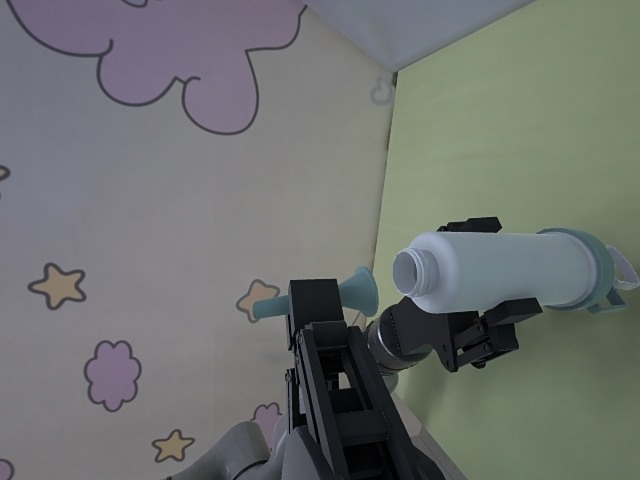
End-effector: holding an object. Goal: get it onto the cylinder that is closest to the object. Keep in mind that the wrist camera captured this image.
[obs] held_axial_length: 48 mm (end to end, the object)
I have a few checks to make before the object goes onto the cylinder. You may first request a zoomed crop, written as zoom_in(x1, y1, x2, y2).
zoom_in(270, 170, 570, 470)
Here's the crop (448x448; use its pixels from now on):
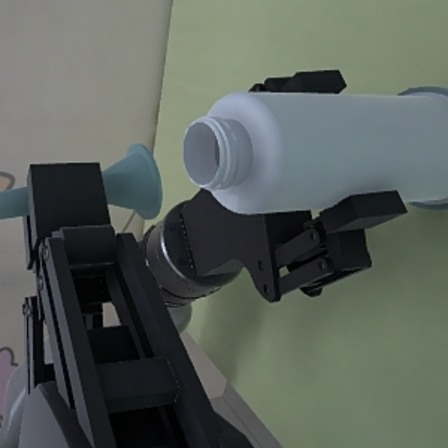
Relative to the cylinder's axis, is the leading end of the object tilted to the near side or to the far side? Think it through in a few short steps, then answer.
If it were straight, the object would be seen about 62° from end-on
It's seen about 65° from end-on
Its rear end leans 65 - 62 = 3° to the far side, so its leading end points to the near side
Answer: Near side
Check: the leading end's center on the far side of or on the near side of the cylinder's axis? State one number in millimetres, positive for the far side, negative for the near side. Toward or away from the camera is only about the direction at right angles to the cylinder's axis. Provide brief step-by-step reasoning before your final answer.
Leading end at (143, 181), cylinder at (199, 153)
Gap along the axis ≈ 29.7 mm
Pushed straight on, it lands at (230, 178)
Its miss has a component of 28.8 px to the near side
Scale that way ≈ 1.9 px/mm
Offset = 28.8 / 1.9 = 15.2 mm
Answer: -15.2
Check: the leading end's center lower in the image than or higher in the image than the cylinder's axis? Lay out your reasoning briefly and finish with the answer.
Leading end at (143, 181), cylinder at (199, 153)
Gap along the axis ≈ 29.7 mm
Pushed straight on, it lands at (230, 178)
Its miss has a component of 25.6 px toward the bottom of the picture
Scale that way ≈ 3.13 px/mm
Offset = 25.6 / 3.13 = 8.2 mm
Answer: Lower
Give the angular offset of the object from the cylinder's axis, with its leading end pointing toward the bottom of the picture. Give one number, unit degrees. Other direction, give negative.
-7
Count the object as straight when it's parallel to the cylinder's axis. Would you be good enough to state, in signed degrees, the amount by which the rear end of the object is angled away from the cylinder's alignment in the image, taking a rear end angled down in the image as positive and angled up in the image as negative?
+7°
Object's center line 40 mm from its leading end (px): (4, 204)
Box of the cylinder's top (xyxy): [180, 118, 221, 188]
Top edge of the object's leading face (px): (137, 143)
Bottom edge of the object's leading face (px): (149, 219)
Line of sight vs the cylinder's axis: 56°
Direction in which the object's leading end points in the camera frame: [0.95, -0.10, 0.31]
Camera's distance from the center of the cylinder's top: 16.6 cm
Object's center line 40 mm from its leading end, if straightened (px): (4, 185)
